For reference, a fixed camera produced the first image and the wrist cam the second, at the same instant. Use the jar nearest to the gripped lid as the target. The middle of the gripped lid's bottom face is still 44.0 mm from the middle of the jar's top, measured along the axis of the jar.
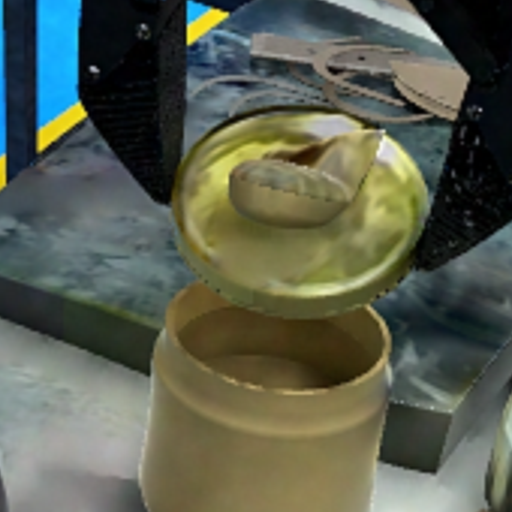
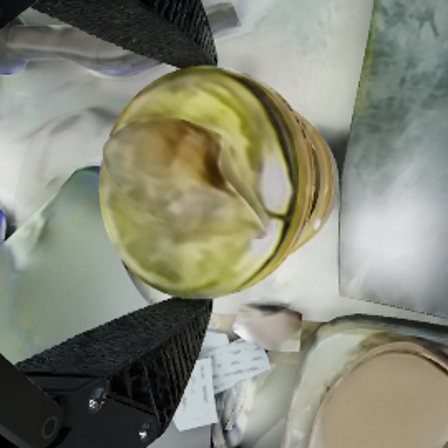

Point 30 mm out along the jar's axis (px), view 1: (290, 252)
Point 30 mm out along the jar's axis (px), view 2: (221, 179)
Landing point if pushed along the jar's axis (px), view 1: (281, 327)
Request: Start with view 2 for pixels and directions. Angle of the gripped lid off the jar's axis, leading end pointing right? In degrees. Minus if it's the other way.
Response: +20
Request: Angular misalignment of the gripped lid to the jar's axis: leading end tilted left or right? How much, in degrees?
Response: Right, 20 degrees
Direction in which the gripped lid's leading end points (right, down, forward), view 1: [-0.03, 0.54, 0.84]
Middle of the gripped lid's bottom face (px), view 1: (298, 216)
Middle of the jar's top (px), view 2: (239, 180)
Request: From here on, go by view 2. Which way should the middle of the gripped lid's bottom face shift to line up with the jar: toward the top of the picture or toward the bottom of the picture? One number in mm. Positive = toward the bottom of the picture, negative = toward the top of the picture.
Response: -0.9
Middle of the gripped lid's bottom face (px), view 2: (211, 180)
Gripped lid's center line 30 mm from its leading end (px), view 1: (303, 152)
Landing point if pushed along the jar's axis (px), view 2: (239, 182)
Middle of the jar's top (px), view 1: (278, 327)
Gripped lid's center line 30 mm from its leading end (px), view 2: (150, 180)
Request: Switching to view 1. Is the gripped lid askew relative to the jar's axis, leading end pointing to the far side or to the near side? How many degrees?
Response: Far side, 20 degrees
